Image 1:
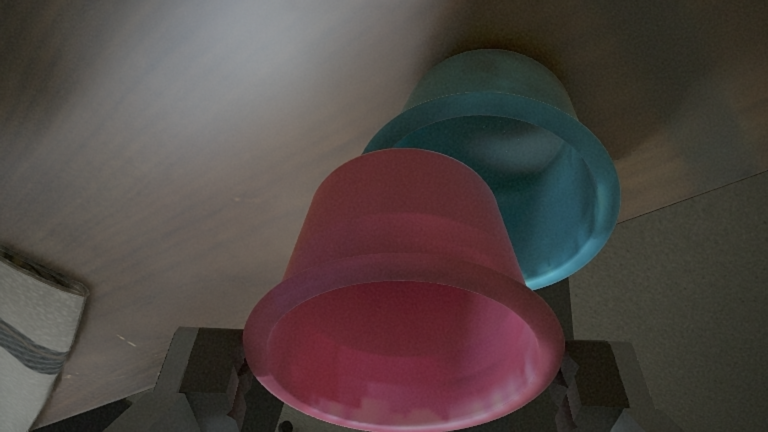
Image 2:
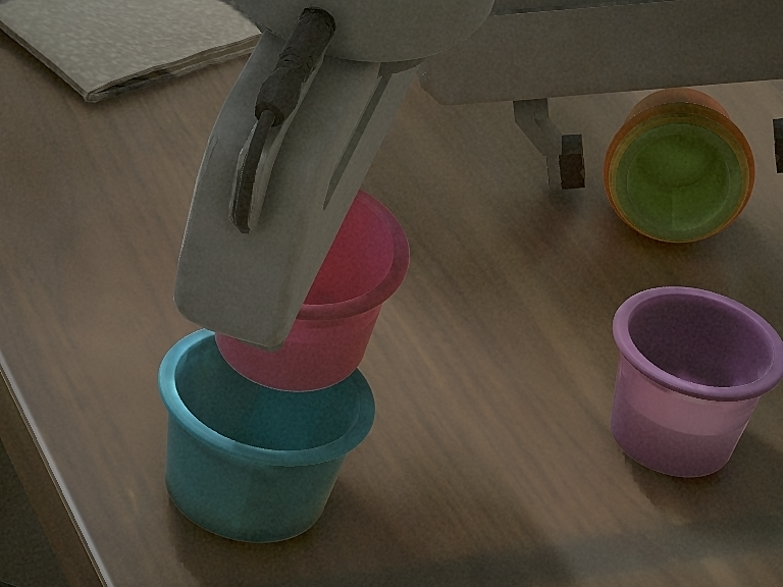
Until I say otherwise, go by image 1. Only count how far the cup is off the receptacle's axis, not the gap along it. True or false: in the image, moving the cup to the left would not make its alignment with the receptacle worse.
False
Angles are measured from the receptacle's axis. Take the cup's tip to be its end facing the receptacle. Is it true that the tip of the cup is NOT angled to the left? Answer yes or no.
no
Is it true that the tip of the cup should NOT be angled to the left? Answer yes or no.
yes
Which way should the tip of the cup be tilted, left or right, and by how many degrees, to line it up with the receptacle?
Right, 8 degrees
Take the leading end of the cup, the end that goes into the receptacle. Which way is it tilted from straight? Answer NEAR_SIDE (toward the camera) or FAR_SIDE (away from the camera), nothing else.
NEAR_SIDE
